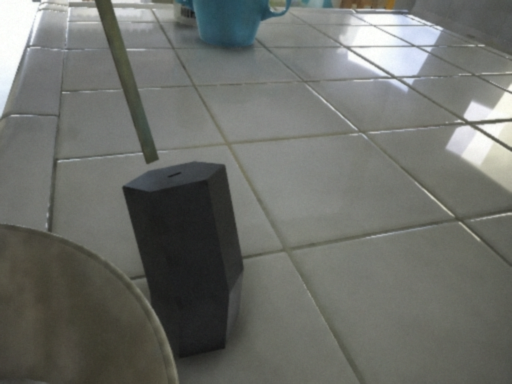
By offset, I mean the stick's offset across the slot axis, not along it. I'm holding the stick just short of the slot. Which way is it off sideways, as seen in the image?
Left.

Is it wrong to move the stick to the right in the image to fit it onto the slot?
No

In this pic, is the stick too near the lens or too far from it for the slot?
Too far

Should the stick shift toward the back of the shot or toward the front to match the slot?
Toward the front

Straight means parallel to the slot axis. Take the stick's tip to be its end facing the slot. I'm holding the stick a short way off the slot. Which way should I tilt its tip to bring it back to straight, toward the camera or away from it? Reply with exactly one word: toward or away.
toward

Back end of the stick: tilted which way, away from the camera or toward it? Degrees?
Toward the camera, 4°

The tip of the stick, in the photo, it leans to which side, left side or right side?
right
